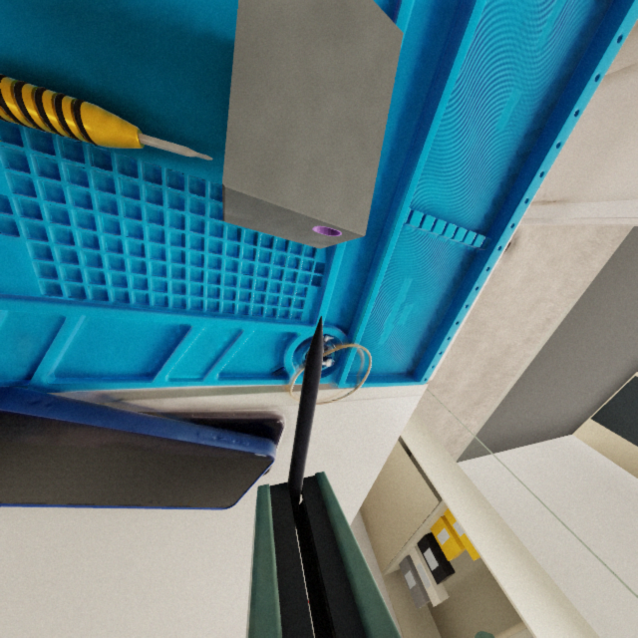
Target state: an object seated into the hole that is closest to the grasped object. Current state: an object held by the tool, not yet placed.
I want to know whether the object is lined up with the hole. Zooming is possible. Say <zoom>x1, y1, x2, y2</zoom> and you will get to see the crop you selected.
<zoom>240, 180, 500, 440</zoom>
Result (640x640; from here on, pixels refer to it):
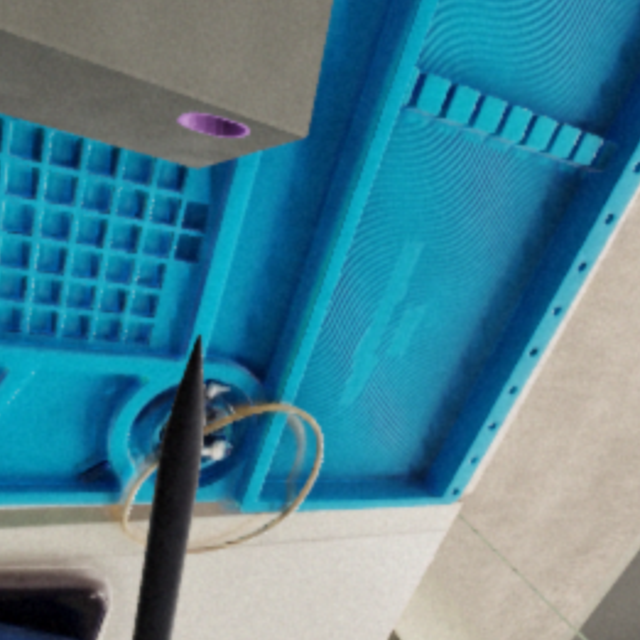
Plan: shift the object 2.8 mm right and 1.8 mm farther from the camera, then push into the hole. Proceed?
Not yet. That move goes the wrong way. Tilt the object's rear end 4 deg closer to the camera, pivoting on its leading end. Shift the object 2.8 mm left and 1.8 mm farther from the camera. Then guide it straight in.
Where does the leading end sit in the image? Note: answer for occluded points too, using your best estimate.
(199, 334)
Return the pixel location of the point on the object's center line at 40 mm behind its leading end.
(160, 582)
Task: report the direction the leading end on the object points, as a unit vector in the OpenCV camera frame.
[0.15, -0.97, -0.21]
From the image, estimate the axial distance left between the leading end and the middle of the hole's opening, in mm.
28.1 mm
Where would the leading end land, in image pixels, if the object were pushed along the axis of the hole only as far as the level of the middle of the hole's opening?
(234, 125)
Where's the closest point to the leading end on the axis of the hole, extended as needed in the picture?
(180, 330)
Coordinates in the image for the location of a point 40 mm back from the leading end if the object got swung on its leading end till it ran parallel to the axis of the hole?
(156, 594)
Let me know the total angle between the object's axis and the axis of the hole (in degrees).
4 deg
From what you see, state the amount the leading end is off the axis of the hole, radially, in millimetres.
3.3 mm
